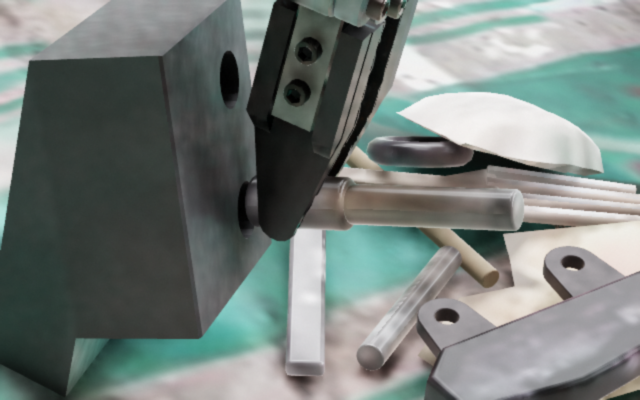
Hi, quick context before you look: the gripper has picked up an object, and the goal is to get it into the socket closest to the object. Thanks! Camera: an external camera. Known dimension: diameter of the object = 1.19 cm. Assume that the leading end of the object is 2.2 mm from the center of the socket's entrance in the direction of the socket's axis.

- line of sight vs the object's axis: 64.9 degrees
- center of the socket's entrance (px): (246, 209)

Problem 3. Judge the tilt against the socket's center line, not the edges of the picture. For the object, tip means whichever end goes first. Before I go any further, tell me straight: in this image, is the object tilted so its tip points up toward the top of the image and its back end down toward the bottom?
Yes

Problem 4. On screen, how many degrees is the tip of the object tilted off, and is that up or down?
2.9°, up
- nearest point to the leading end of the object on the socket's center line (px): (256, 209)

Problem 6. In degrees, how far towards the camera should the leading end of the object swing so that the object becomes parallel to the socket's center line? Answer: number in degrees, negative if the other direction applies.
7.1
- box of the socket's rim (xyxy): [237, 181, 255, 238]
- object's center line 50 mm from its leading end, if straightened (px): (474, 196)
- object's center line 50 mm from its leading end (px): (466, 208)
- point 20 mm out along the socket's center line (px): (332, 208)
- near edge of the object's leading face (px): (243, 200)
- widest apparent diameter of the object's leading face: 53 px
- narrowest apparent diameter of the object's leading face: 22 px
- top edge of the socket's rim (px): (246, 180)
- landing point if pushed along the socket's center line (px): (245, 200)
